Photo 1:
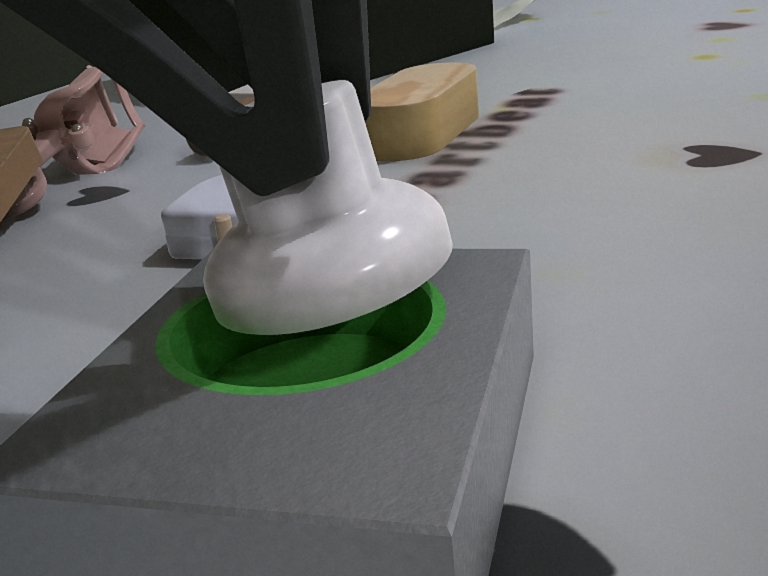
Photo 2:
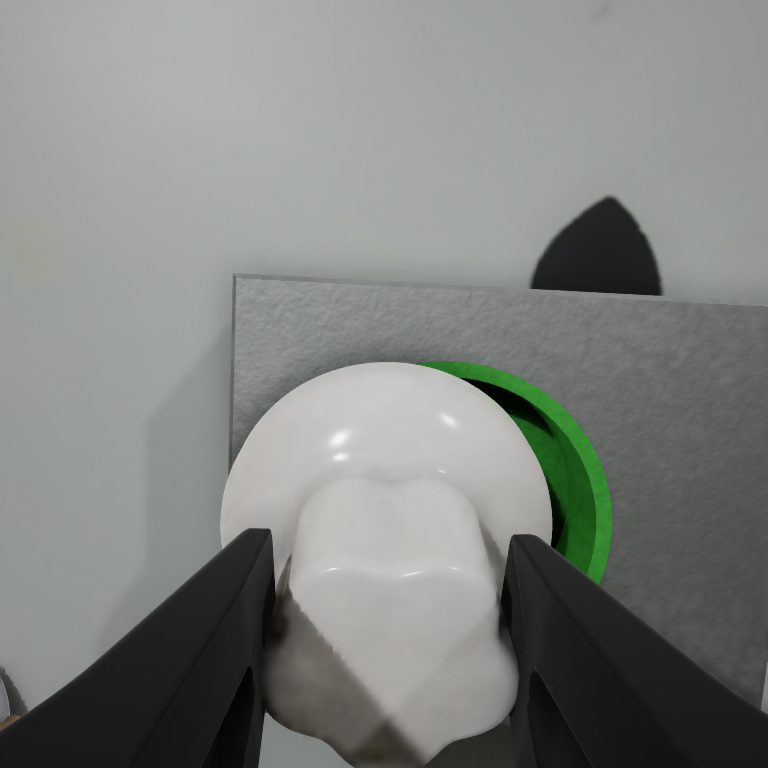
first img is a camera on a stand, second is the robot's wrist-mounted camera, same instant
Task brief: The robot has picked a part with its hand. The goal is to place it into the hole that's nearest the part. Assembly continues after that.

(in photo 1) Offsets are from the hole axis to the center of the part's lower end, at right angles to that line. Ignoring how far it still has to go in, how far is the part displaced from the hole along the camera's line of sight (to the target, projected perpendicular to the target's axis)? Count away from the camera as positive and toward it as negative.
+7.6 mm
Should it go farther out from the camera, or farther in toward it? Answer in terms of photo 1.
Farther in toward the camera, 7.6 mm.
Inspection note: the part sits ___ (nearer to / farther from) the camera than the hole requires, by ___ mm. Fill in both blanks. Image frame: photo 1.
Farther from, 7.6 mm
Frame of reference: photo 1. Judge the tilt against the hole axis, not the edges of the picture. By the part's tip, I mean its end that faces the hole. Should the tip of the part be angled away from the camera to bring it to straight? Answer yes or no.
yes
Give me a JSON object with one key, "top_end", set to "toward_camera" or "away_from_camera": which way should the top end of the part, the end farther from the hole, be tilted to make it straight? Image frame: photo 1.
{"top_end": "toward_camera"}
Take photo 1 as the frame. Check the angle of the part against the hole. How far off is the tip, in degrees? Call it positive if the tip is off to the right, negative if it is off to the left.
+9°
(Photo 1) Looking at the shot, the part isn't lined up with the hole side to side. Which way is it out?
Right
